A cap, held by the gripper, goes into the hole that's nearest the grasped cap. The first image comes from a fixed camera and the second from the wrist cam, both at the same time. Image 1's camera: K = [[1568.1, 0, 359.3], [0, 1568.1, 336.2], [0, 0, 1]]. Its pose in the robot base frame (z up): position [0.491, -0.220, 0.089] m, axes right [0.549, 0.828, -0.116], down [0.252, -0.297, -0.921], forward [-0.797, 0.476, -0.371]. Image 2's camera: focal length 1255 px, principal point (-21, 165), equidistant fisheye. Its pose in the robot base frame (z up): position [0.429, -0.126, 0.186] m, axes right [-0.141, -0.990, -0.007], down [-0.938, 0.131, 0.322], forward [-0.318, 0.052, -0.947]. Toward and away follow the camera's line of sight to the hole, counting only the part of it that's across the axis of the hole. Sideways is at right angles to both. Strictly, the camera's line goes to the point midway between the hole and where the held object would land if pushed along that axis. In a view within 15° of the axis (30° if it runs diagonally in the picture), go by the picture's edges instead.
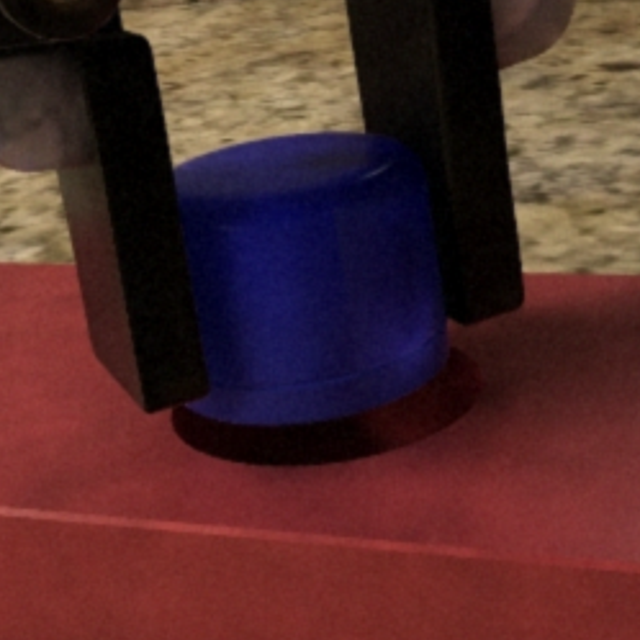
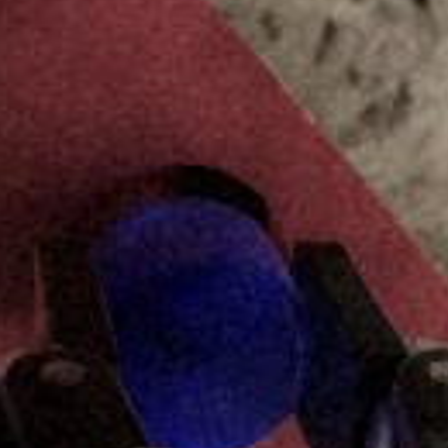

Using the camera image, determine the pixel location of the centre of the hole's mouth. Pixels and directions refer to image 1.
(326, 393)
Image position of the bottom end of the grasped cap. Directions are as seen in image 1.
(312, 365)
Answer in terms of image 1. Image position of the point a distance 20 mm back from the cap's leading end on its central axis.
(285, 193)
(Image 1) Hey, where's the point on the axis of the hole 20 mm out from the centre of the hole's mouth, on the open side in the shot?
(303, 222)
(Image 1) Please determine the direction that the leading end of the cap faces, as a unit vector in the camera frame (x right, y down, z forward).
[0.13, 0.92, 0.37]
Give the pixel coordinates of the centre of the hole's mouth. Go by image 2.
(173, 276)
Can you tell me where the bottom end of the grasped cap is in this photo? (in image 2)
(180, 295)
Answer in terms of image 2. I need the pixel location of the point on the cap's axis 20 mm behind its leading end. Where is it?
(203, 361)
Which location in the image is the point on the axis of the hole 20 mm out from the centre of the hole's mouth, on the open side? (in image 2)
(194, 337)
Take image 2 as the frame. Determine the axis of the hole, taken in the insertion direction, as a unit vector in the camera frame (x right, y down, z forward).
[0.01, -0.32, 0.95]
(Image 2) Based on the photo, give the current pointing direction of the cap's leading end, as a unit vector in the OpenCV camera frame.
[-0.01, -0.33, 0.94]
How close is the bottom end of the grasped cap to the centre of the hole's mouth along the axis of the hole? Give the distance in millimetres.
3 mm
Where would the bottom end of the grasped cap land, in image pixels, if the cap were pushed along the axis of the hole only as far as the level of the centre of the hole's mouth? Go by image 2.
(177, 287)
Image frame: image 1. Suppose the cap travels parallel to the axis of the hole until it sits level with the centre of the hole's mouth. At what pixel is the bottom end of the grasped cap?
(315, 390)
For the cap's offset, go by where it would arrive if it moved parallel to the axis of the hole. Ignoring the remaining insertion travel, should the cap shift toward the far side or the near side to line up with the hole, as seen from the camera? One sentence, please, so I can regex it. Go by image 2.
It should shift toward the near side.
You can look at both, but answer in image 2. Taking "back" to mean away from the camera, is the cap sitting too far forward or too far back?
too far back
